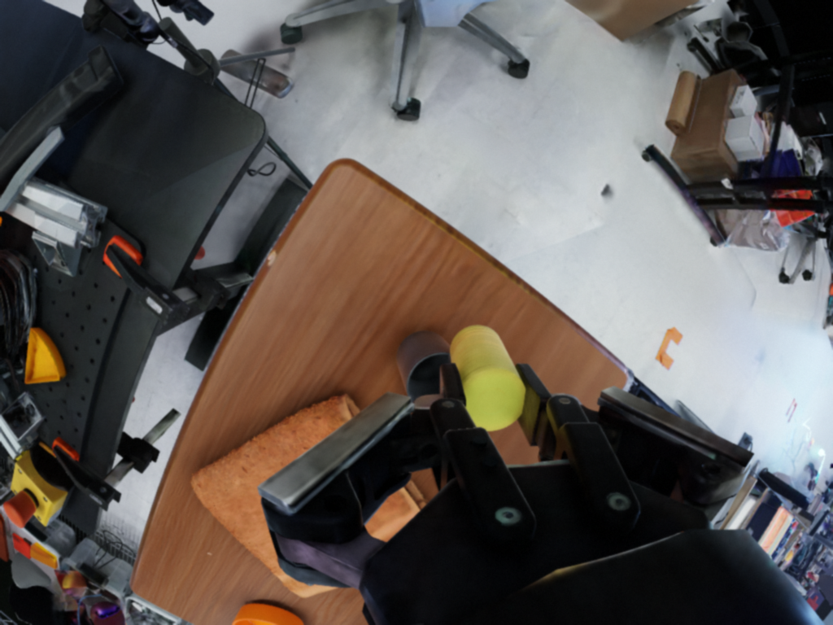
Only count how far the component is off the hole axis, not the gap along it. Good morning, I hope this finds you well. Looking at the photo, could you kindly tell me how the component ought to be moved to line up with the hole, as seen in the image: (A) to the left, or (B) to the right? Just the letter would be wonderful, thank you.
A
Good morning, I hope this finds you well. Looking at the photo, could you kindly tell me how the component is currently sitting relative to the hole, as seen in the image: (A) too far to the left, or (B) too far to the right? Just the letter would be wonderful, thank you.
B
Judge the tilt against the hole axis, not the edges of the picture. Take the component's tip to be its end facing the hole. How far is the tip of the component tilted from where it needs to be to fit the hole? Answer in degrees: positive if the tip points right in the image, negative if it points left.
+11°
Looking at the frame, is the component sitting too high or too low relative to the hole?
Too high
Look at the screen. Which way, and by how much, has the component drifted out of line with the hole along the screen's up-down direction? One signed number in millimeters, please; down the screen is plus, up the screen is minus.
-30.3 mm
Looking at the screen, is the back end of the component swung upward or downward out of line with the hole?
downward
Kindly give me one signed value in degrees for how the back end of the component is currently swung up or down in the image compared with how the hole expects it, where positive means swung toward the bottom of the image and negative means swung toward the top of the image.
+5°
